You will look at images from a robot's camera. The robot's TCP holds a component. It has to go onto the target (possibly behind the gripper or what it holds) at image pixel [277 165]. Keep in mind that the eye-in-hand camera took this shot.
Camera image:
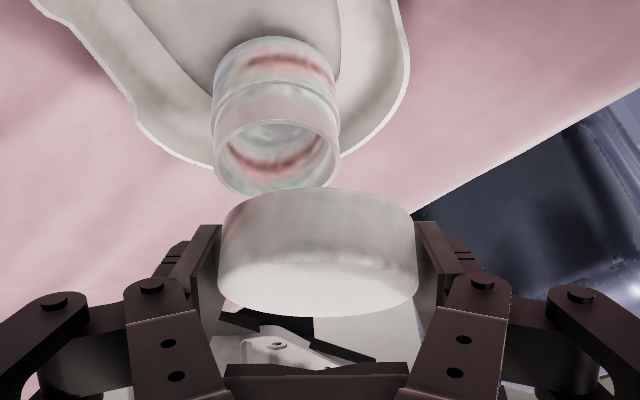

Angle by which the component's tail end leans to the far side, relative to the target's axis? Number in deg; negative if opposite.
10
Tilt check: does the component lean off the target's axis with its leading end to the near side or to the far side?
Near side
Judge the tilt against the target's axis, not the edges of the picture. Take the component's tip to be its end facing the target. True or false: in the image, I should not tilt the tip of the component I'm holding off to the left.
False
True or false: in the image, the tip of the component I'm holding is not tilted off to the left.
True
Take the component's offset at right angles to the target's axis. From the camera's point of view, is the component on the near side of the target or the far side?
The near side.
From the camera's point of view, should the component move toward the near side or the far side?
Toward the far side.
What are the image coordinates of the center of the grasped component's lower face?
(318, 230)
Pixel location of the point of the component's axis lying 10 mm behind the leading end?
(318, 262)
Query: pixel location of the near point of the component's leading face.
(318, 186)
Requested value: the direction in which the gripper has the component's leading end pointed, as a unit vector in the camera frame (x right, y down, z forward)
[0.00, -0.89, 0.45]
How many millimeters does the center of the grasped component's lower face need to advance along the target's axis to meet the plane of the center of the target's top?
37 mm
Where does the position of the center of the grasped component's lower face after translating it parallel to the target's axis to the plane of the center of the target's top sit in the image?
(310, 139)
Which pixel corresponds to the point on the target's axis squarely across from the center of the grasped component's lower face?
(280, 255)
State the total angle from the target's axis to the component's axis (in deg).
10
